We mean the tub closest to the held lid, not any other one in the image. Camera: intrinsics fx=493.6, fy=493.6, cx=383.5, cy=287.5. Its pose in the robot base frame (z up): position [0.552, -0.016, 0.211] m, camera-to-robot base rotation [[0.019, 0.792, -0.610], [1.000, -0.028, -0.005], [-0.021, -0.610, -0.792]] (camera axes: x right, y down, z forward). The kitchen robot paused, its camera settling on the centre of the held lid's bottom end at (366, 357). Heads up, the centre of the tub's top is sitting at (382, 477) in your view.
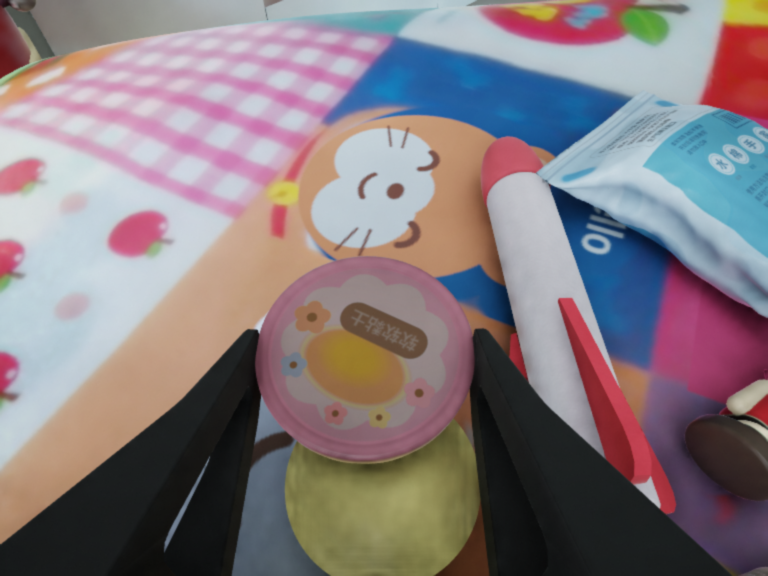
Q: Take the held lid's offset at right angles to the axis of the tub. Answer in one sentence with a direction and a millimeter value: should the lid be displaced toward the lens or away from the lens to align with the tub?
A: It should be displaced 28 mm toward the lens.

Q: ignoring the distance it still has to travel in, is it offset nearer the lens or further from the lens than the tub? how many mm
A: further from the lens, 28 mm

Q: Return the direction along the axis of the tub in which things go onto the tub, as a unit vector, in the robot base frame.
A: [0.00, 0.00, -1.00]

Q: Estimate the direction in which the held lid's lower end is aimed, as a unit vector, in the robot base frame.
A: [-0.12, -0.01, -0.99]

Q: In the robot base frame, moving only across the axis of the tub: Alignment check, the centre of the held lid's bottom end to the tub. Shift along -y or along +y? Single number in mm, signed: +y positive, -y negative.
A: 4

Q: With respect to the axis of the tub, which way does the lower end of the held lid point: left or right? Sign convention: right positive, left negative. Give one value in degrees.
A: 0

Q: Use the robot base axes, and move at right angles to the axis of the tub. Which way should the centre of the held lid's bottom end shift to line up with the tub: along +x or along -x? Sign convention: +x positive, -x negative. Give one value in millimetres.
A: 28

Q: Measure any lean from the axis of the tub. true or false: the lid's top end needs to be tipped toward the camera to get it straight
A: false
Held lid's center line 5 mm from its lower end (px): (365, 350)
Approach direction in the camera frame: [0.02, 0.61, 0.79]
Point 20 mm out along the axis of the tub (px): (380, 450)
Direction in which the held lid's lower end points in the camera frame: [0.01, 0.51, 0.86]
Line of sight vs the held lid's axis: 23°
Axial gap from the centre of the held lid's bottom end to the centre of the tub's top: 14 mm
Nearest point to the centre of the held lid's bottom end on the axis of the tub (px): (381, 459)
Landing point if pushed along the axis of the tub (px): (368, 381)
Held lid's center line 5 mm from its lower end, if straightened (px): (365, 348)
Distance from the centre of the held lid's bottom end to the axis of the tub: 28 mm
